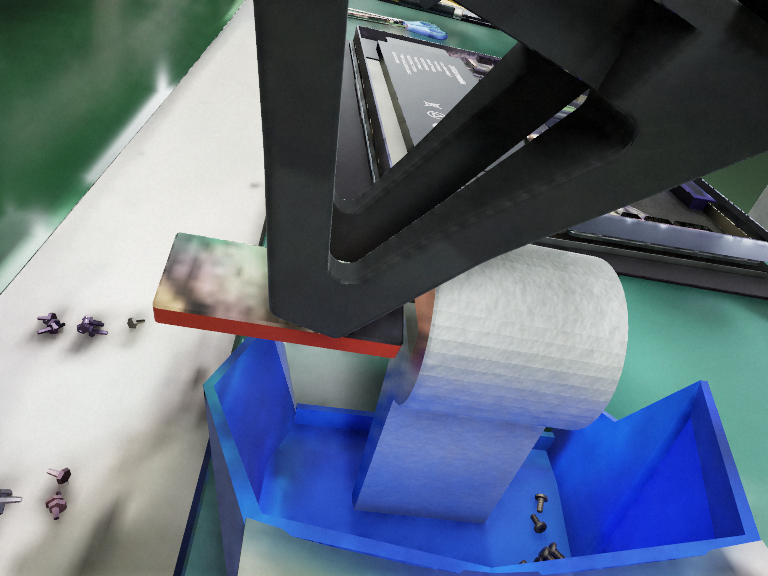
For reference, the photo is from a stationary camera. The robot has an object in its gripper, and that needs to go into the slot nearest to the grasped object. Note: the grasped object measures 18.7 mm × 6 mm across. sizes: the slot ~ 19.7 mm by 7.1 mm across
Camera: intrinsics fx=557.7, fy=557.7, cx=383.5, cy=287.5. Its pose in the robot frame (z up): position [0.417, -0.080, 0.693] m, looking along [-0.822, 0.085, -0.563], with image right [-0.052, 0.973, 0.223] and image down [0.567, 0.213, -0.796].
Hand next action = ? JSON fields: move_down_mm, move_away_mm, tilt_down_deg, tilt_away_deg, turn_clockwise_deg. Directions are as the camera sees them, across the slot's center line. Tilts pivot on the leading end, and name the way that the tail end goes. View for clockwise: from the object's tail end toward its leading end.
{"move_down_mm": -0.2, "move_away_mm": -0.1, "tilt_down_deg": 0, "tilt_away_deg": 2, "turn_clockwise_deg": -18}
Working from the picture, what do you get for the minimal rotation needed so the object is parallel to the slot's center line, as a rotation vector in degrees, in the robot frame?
[1, 0, -1]
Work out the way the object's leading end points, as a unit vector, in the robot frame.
[-0.10, 0.99, -0.02]
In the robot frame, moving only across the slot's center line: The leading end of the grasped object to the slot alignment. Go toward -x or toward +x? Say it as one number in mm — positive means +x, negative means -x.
0.0
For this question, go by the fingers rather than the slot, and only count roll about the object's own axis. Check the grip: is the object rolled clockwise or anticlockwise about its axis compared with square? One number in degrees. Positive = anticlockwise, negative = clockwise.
-16
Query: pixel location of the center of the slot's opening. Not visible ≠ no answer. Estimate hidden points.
[410, 314]
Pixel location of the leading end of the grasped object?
[400, 314]
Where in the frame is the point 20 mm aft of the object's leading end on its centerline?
[304, 298]
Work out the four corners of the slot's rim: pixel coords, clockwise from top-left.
[411, 274], [418, 332], [409, 359], [403, 300]
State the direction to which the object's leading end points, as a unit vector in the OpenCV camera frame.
[0.97, 0.17, 0.18]
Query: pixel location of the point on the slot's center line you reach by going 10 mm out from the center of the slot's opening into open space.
[363, 307]
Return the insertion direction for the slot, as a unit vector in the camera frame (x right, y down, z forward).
[0.97, 0.17, 0.15]
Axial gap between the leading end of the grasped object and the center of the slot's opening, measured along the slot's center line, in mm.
2.2 mm
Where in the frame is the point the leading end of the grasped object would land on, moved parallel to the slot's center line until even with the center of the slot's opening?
[410, 315]
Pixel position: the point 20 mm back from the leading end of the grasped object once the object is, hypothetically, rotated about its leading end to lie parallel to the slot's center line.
[304, 298]
